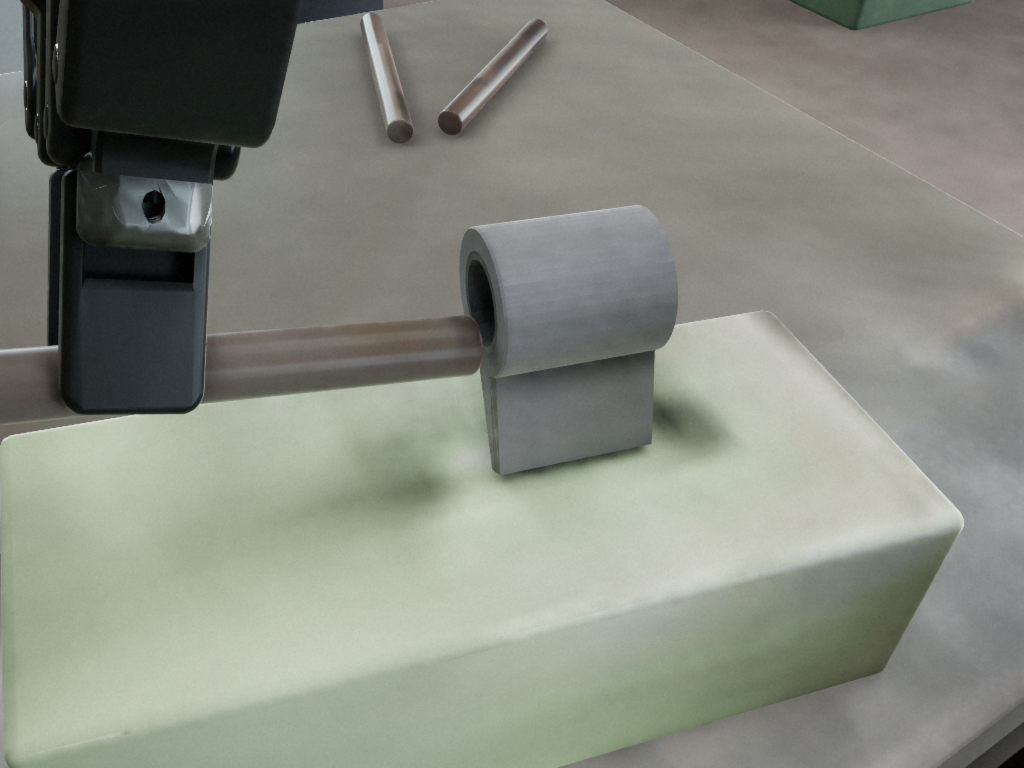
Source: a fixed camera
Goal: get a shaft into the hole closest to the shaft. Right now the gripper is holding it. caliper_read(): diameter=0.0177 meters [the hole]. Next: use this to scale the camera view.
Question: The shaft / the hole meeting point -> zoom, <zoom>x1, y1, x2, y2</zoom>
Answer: <zoom>250, 190, 530, 470</zoom>
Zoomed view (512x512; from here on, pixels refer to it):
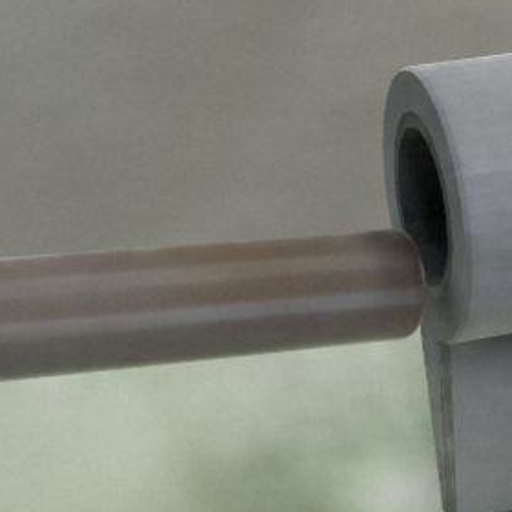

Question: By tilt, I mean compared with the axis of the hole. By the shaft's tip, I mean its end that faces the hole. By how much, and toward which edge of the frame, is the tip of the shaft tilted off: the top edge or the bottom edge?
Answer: 4° toward the bottom edge

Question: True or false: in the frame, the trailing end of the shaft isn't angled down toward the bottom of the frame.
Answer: True

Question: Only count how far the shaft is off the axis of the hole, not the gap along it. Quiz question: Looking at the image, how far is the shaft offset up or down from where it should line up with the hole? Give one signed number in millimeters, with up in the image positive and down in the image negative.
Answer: -7.9 mm

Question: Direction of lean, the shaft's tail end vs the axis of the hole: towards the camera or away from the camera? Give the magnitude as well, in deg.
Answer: 11° towards

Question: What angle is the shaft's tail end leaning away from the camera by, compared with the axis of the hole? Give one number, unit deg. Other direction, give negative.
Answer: -11
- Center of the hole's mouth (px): (422, 207)
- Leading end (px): (405, 283)
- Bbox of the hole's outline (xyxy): [398, 125, 447, 287]
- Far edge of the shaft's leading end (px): (381, 285)
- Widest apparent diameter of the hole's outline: 163 px
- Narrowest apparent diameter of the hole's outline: 43 px
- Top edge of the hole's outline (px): (409, 126)
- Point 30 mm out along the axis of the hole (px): (149, 249)
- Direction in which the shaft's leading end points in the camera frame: [0.88, -0.10, 0.46]
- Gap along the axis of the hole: 3.2 mm
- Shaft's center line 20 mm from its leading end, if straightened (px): (225, 313)
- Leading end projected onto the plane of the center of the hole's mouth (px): (433, 278)
